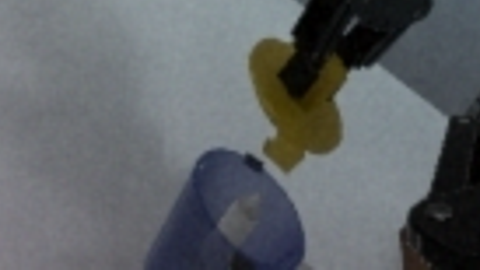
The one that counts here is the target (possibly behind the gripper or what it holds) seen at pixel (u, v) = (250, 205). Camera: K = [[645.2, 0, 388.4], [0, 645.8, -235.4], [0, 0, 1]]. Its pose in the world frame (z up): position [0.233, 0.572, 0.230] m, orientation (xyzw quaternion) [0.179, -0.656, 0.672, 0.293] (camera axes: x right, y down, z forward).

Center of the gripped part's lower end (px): [283, 105]
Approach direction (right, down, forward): [-0.63, 0.78, -0.07]
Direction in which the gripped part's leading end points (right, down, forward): [-0.73, 0.69, 0.05]
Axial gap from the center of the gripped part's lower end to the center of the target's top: 28.5 mm
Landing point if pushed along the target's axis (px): [249, 148]
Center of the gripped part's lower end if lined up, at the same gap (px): [288, 156]
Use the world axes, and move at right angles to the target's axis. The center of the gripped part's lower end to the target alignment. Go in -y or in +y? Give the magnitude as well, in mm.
Unclear from this view: probably between 40.0 mm +y and 50.0 mm +y. A closer look or another angle would help.
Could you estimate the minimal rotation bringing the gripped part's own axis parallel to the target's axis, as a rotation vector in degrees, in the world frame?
[8, 7, 0]
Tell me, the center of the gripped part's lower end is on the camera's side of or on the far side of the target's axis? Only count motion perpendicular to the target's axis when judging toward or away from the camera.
Far side
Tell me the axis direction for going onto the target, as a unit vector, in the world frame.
[0.00, 0.00, -1.00]
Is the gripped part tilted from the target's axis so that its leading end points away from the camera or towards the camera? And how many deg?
5° away
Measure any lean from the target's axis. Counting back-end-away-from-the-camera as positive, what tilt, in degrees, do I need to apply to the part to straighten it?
5 degrees
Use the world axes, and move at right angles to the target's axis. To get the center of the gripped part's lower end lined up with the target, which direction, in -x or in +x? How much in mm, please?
3.4 mm -x
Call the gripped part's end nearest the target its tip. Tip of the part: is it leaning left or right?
Left.
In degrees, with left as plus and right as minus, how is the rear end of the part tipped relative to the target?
-9°
